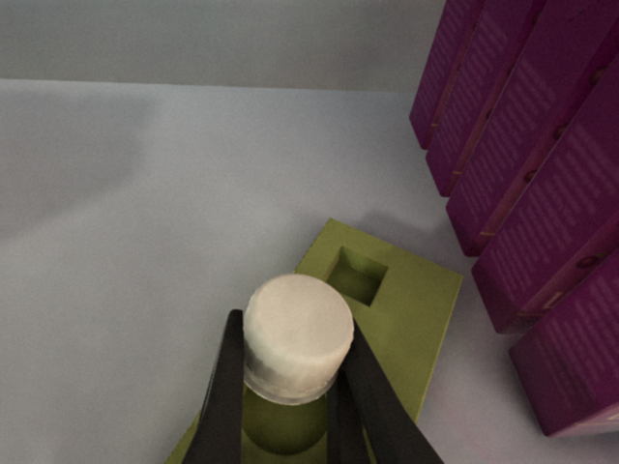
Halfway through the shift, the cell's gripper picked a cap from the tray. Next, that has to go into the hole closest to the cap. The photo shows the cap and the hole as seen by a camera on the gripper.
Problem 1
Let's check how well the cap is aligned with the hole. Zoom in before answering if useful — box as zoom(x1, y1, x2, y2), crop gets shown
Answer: zoom(150, 234, 380, 464)
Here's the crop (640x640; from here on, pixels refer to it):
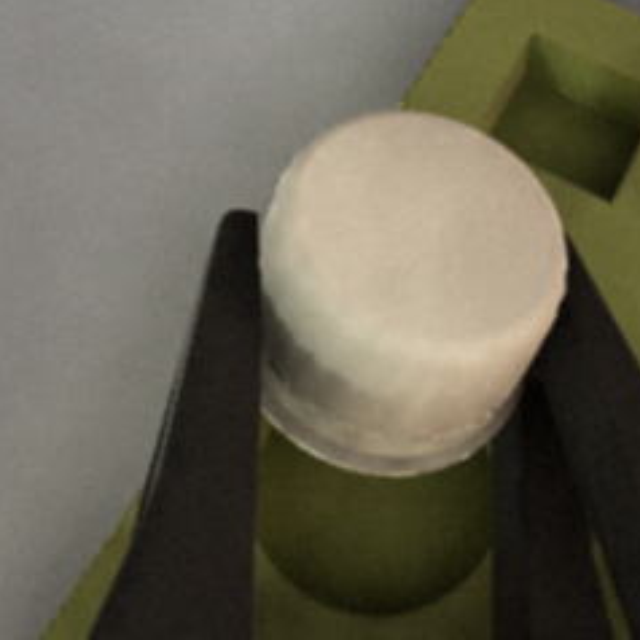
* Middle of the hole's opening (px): (378, 467)
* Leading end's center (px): (379, 330)
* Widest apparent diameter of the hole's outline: 276 px
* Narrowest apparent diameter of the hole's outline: 265 px
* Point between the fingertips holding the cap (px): (384, 241)
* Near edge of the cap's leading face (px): (365, 477)
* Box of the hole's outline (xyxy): [244, 339, 510, 615]
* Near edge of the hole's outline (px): (360, 614)
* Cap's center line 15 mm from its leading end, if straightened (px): (386, 267)
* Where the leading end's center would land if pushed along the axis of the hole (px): (368, 429)
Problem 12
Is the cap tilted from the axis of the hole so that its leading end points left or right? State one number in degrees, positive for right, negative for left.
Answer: -10
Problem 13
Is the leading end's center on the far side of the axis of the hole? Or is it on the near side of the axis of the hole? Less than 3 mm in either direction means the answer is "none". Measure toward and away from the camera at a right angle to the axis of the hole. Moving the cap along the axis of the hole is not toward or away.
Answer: Far side
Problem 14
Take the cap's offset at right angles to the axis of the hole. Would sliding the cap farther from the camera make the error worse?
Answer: Yes
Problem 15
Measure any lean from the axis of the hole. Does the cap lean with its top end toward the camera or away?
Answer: away
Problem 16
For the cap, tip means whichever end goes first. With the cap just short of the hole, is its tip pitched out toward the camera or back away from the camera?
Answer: Out toward the camera
